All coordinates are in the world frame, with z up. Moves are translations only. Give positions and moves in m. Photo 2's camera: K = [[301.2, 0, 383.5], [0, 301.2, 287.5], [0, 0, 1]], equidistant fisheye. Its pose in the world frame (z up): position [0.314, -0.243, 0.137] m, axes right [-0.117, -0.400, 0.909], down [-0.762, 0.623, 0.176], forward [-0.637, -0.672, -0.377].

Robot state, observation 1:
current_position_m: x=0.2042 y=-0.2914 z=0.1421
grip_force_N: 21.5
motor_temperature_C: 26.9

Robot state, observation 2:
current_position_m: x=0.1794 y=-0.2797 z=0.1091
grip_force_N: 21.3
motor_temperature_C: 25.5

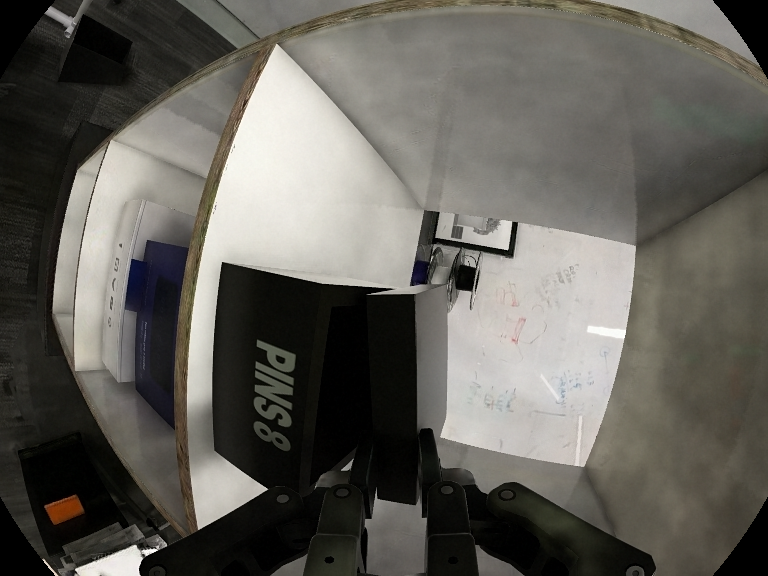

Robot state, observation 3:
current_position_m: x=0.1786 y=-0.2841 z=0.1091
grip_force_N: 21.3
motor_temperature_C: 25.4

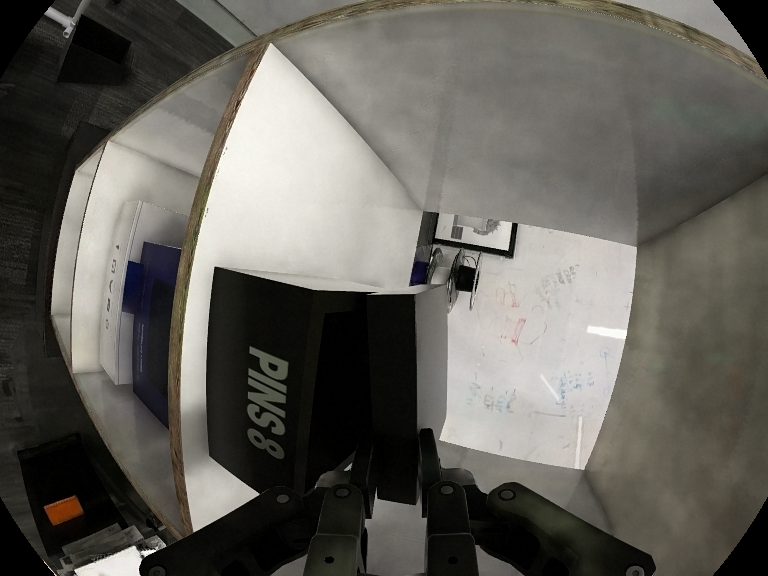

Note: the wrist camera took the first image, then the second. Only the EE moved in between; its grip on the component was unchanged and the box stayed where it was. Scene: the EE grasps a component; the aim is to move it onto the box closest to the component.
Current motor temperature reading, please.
25.4 C
